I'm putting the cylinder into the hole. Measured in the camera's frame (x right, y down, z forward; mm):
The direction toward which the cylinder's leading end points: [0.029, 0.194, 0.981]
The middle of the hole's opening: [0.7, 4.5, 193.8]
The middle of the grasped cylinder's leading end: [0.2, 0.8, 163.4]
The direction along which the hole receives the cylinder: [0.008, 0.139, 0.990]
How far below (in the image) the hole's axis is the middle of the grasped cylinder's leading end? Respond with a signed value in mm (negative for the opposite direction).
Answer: 0.6

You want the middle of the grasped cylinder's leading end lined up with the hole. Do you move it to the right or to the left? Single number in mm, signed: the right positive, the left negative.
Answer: 0.2

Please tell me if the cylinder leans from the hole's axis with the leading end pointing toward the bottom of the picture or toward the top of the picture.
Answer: down

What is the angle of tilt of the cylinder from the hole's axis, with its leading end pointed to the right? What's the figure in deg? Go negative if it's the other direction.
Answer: 1.2
